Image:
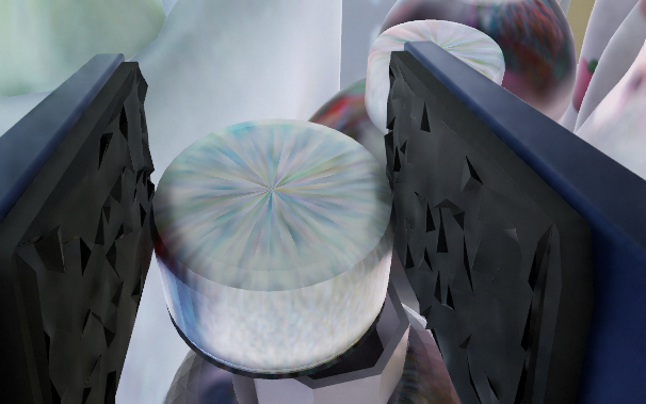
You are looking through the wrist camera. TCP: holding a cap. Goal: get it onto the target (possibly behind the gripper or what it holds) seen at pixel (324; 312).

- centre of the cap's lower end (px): [275, 278]
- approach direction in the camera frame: [0.04, 0.76, 0.65]
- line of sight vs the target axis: 36°
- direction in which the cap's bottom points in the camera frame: [0.03, 0.75, 0.67]
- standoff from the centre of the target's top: 11.6 mm
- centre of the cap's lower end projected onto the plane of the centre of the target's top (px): [278, 325]
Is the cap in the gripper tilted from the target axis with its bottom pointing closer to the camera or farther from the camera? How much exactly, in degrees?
farther, 1°
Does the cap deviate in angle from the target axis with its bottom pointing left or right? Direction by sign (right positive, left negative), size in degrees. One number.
0
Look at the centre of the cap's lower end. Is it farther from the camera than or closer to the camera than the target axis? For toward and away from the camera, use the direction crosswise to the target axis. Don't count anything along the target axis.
closer
